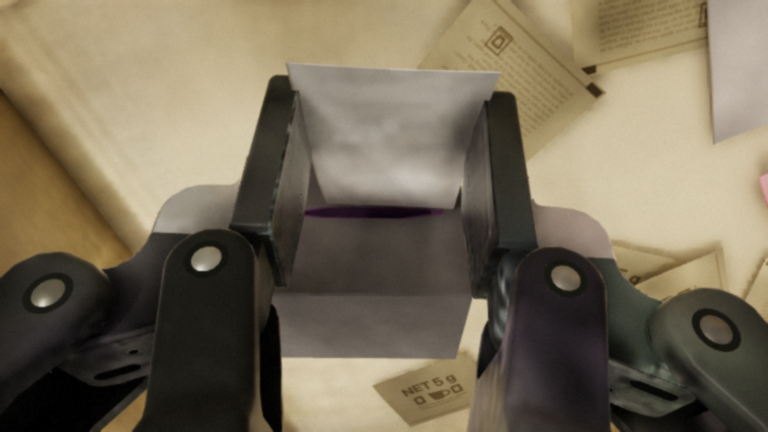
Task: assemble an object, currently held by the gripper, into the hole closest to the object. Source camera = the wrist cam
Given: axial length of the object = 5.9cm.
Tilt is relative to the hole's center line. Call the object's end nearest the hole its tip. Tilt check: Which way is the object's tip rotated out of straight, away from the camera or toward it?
The tip is rotated 14° away from the camera.
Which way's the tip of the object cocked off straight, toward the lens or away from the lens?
Away
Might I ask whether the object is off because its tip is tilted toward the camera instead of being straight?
No
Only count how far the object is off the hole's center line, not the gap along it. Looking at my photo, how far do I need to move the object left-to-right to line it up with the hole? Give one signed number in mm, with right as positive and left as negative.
-7.3 mm
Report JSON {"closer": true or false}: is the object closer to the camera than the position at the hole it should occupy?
{"closer": false}
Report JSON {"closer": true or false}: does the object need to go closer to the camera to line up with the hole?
{"closer": true}
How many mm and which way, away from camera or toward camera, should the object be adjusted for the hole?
1.0 mm toward the camera.
